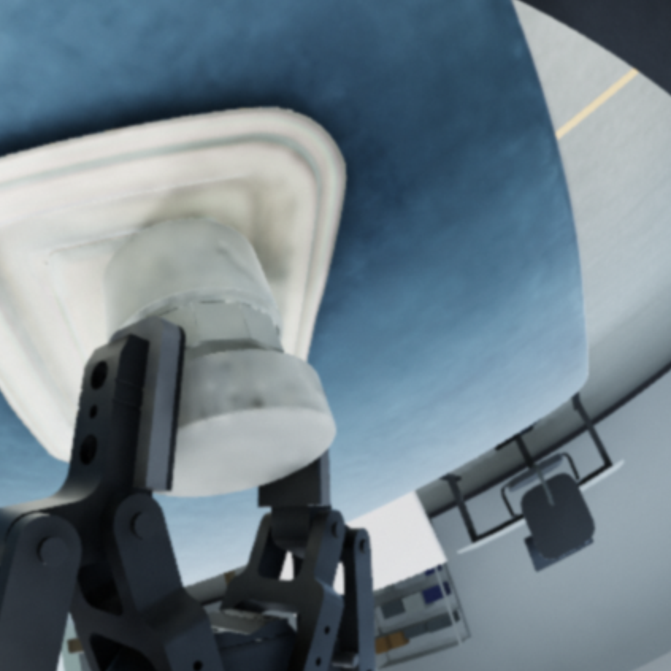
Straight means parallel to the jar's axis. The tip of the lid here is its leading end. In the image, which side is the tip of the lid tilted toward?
Right
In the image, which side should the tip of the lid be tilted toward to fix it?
Left
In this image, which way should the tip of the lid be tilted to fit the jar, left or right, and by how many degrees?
Left, 2 degrees
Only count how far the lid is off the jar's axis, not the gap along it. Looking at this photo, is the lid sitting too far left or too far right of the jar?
It's sitting too far right.
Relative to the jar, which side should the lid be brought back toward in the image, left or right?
Left
